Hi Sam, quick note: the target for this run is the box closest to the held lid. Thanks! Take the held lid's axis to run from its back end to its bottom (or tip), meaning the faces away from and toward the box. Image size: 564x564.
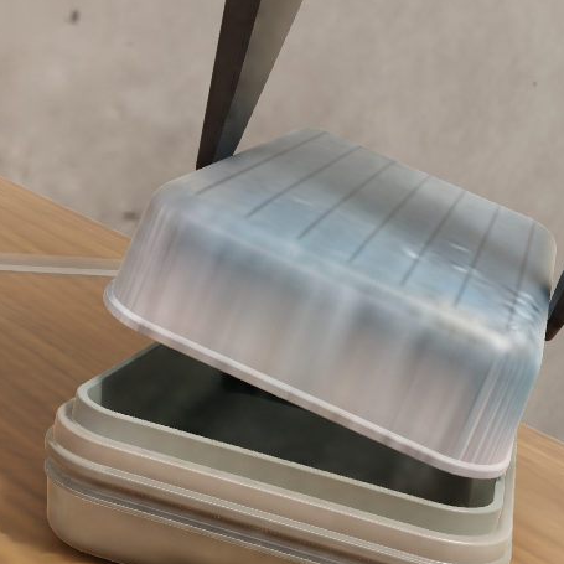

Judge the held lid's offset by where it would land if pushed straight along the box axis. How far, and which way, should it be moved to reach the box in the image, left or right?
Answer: 0.7 mm left

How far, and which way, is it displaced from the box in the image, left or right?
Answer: 0.7 mm right

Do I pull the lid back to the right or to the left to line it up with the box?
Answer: left

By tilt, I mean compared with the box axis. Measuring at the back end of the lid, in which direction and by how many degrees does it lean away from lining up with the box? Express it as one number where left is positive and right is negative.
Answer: -8°

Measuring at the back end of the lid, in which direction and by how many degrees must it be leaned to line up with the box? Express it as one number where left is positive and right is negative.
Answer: +8°

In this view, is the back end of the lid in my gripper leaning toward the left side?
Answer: No

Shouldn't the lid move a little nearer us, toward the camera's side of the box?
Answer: Yes

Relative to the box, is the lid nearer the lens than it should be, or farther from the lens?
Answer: Farther

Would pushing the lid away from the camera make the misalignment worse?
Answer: Yes

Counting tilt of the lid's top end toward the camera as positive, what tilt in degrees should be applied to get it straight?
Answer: -7°
